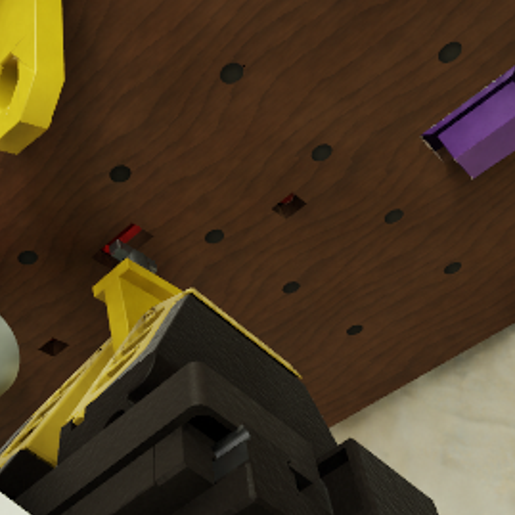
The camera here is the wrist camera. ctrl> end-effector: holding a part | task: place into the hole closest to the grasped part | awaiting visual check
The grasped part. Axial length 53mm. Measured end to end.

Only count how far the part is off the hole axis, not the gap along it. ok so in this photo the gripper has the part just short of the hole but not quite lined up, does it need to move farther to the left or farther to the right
farther to the left
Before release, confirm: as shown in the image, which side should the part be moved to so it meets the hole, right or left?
Left
